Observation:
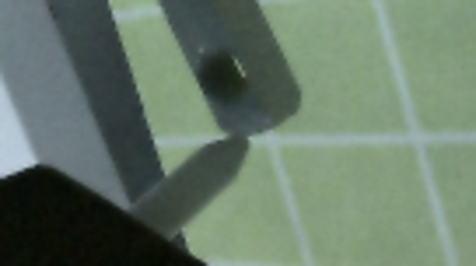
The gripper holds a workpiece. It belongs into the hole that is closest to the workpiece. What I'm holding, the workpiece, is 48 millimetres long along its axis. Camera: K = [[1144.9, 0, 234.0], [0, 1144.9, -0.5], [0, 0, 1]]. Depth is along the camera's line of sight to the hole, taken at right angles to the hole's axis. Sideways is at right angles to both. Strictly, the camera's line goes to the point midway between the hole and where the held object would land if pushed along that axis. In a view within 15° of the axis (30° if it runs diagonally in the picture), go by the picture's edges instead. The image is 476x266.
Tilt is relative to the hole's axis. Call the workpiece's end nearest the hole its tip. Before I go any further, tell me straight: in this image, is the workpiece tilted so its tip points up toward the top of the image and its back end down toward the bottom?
Yes
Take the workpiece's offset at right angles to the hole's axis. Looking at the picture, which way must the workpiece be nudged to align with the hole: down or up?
Up
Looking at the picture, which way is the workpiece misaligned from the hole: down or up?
Down
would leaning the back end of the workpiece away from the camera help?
yes
